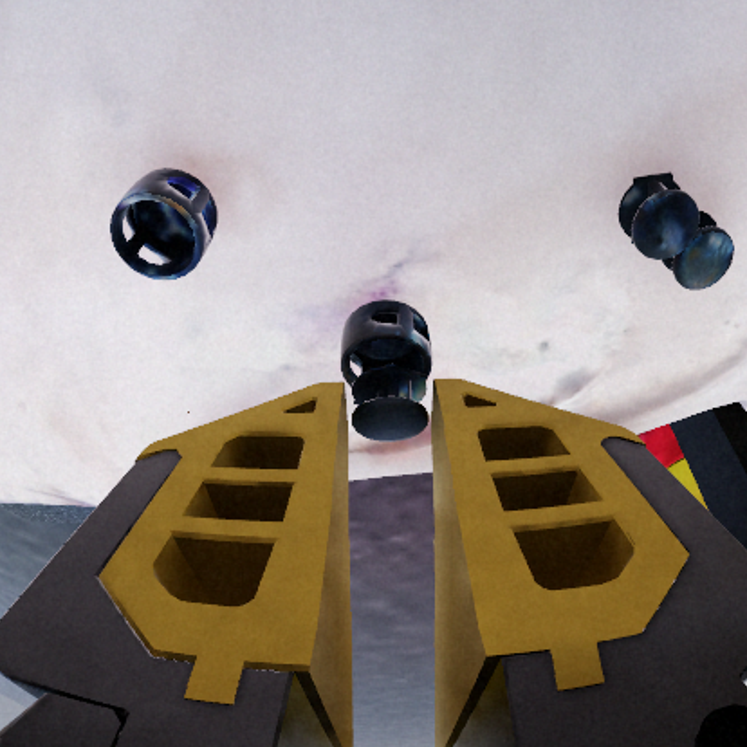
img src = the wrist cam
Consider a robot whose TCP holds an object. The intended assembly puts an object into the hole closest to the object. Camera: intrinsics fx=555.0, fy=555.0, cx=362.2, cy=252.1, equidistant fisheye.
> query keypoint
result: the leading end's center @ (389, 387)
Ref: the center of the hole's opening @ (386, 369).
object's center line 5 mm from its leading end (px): (389, 411)
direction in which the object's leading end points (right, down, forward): [0.01, -0.67, 0.74]
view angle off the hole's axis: 43°
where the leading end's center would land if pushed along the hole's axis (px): (389, 379)
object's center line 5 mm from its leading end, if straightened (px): (389, 407)
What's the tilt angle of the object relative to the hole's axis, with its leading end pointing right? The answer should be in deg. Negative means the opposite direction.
0
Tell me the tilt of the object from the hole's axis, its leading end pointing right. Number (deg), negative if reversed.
0
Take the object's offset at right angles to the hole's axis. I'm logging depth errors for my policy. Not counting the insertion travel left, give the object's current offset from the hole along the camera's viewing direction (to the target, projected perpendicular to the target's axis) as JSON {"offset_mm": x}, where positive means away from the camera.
{"offset_mm": 2.6}
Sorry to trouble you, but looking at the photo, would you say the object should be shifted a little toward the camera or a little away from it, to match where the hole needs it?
toward
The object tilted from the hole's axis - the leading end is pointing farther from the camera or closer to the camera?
closer
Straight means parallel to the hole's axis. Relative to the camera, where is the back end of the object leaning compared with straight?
Away from the camera
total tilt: 12°
